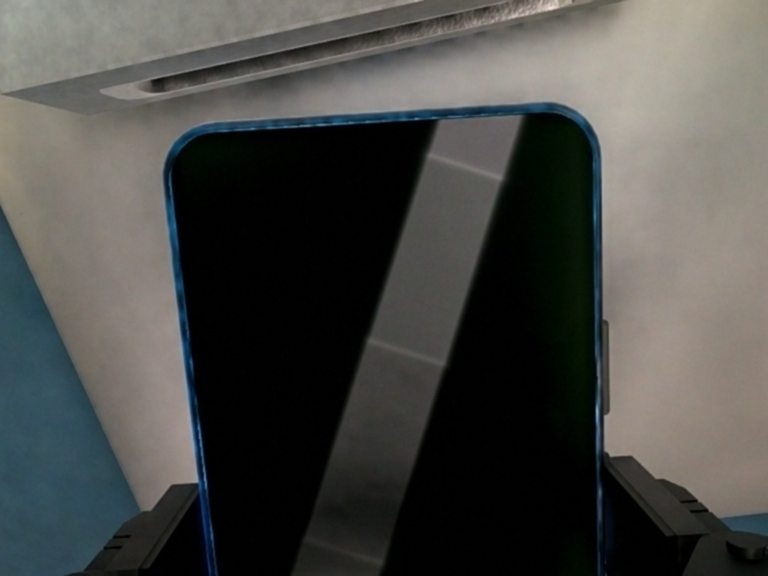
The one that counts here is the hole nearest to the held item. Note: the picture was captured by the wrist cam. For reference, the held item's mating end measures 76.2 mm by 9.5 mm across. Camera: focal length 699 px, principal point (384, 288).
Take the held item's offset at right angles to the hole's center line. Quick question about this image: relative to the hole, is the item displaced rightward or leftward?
It's displaced rightward.

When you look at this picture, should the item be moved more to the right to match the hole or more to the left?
left

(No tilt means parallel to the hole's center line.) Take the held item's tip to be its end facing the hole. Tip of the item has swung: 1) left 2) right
2

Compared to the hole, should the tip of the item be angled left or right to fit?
Left.

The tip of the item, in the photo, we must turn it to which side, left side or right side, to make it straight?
left

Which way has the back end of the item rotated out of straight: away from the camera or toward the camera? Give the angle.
Away from the camera, 4°

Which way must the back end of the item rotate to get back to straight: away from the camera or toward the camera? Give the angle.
Toward the camera, 4°
